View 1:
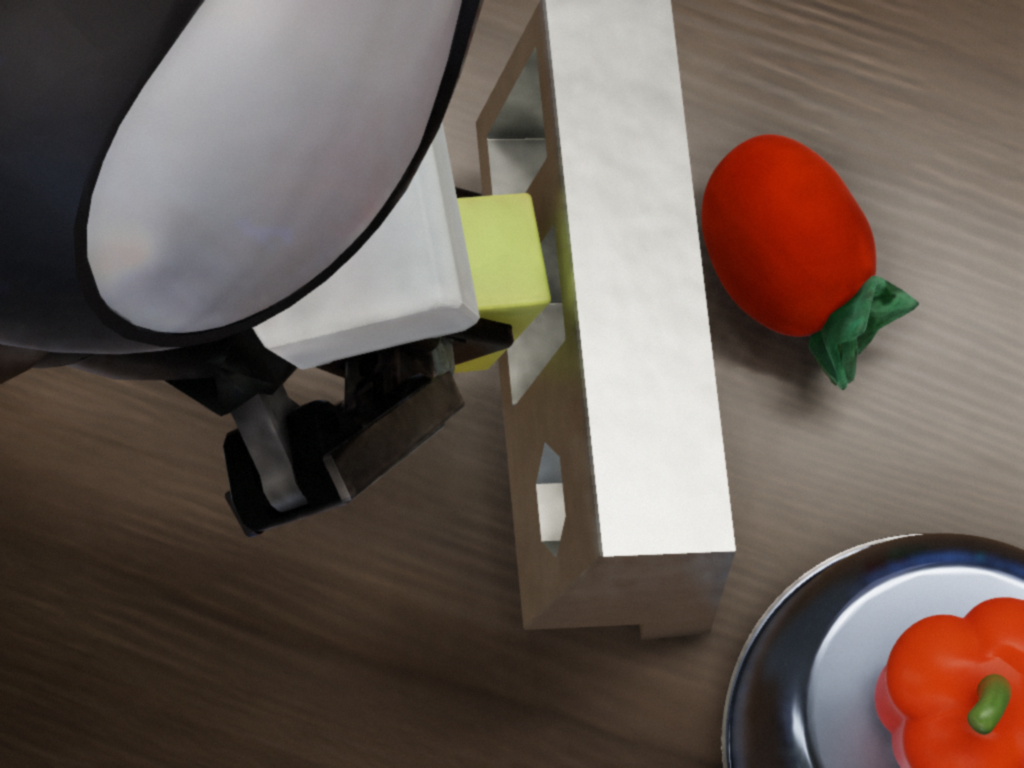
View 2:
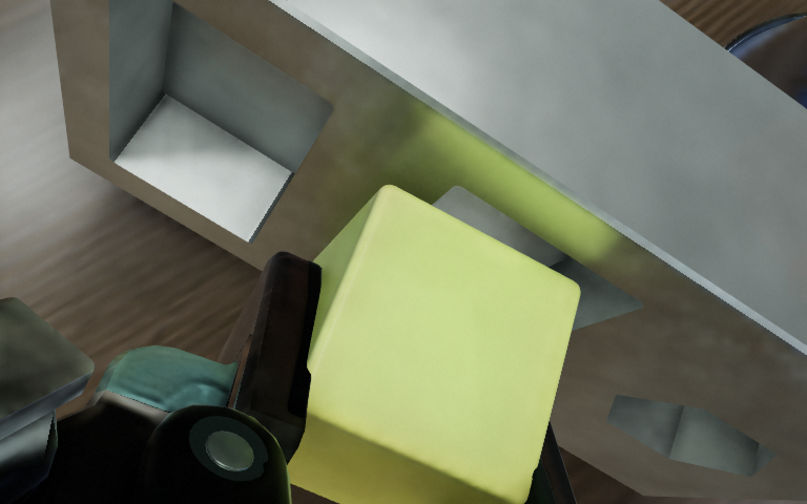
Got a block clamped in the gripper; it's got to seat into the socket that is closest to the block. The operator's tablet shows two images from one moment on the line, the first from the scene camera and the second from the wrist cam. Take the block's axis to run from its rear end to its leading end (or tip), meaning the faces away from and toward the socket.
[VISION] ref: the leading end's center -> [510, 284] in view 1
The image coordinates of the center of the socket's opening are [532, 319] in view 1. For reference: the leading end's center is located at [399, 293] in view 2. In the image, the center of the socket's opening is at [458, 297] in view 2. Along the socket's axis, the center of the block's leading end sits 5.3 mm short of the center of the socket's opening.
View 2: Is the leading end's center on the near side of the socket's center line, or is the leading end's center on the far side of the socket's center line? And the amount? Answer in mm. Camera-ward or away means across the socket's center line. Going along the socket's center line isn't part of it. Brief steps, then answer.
View 2: leading end at [399, 293], socket at [458, 297]
View 1: leading end at [510, 284], socket at [532, 319]
Let g be the gap along the axis, d the offset away from view 2's camera, and s the offset to the right in view 2
s ≈ -8.8 mm
In view 2 it looks 3.4 mm out along the axis: 0.92 g + 0.39 d + 0.01 s = 3.4
In view 1 it looks -9.3 mm across the axis (down is positive): 0.54 d + 0.84 s = -9.3
Solving: g = 5.3 mm, d = -3.5 mm
Answer: Near side, 3.5 mm
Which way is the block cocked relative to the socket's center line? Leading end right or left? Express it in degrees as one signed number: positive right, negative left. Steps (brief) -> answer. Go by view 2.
Leading end at [399, 293]
20 mm back along its center line: [356, 410]
If it were straight, that would be at [342, 405]
The difference has a component of 14.3 px right
At about 6.74 px/mm, that's 14.3 / 6.74 = 2.1 mm
Its rear end leans asin(2.1 / 20) = 6° that way, so its leading end points left
Answer: -6
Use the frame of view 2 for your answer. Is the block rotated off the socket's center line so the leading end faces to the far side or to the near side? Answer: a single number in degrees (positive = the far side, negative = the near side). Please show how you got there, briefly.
If it were straight, the block would be seen about 69° from end-on
It's seen about 67° from end-on
Its rear end leans 69 - 67 = 2° to the near side, so its leading end points to the far side
Answer: 2
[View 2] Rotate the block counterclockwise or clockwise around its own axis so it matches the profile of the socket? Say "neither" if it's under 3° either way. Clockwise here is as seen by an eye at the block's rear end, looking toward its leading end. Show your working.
Across its leading end, its midline runs from [316, 252] to [478, 332]
Matched to the socket, that would run from [315, 252] to [478, 332]
So it's rolled about 1° clockwise
Answer: neither
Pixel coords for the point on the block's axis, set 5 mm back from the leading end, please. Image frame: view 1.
[492, 285]
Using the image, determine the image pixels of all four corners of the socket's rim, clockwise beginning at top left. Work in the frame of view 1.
[553, 223], [565, 339], [512, 408], [502, 300]
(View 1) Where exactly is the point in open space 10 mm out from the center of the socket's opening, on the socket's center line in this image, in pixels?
[495, 320]
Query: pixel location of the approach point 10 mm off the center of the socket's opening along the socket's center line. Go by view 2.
[433, 349]
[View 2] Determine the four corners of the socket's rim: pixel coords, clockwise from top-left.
[330, 291], [456, 183], [647, 306], [458, 367]
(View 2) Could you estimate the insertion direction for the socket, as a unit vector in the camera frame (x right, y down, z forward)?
[0.42, -0.81, 0.41]
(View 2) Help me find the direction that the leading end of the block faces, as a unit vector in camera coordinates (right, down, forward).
[0.32, -0.84, 0.43]
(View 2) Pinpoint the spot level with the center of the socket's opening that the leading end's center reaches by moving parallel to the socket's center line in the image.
[413, 266]
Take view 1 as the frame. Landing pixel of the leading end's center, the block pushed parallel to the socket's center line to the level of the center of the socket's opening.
[530, 283]
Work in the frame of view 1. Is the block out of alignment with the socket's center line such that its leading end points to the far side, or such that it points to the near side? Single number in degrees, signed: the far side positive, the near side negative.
4
